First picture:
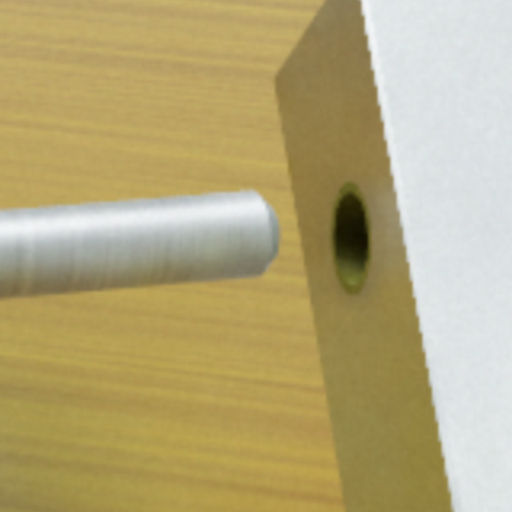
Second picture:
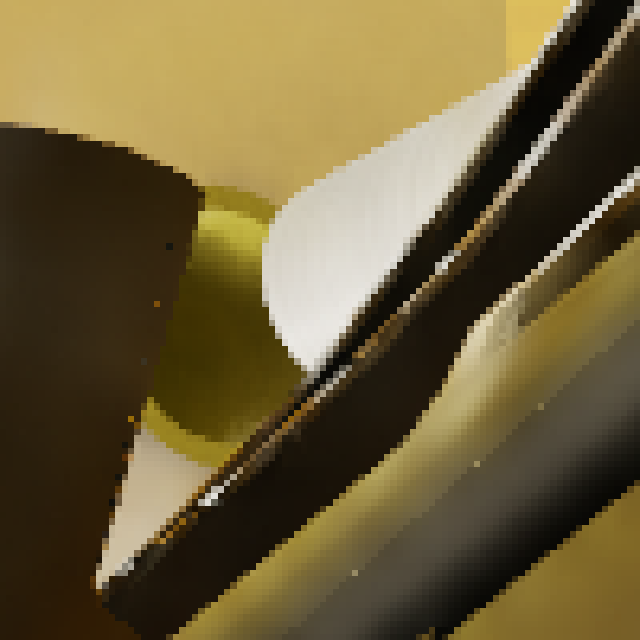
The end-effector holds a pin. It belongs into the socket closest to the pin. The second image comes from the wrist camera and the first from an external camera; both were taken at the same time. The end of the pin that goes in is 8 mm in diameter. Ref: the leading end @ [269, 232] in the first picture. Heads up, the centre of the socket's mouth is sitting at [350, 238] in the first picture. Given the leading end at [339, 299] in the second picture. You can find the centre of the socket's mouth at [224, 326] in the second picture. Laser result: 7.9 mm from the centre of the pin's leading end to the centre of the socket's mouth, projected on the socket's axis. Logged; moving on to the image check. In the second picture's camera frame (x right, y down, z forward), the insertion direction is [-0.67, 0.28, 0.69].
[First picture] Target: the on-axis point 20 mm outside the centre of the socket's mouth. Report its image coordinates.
[142, 246]

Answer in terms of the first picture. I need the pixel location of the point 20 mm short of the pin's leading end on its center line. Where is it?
[62, 249]

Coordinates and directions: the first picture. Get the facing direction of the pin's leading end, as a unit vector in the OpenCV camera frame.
[0.97, -0.09, 0.22]

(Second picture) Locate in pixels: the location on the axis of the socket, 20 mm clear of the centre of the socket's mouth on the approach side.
[548, 200]

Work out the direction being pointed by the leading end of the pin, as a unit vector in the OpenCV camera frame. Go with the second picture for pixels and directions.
[-0.64, 0.34, 0.69]

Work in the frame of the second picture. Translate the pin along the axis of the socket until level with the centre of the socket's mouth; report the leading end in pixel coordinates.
[217, 346]

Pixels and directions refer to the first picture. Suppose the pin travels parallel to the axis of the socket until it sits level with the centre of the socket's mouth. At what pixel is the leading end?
[350, 229]

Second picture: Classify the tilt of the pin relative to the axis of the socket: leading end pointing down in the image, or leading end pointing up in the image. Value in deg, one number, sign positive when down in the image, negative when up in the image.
4

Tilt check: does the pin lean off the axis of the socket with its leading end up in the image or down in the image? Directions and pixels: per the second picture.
Down

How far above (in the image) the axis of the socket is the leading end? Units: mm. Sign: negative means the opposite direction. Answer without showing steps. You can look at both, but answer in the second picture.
-1

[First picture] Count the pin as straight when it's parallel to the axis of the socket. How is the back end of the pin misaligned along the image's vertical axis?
Tilted down
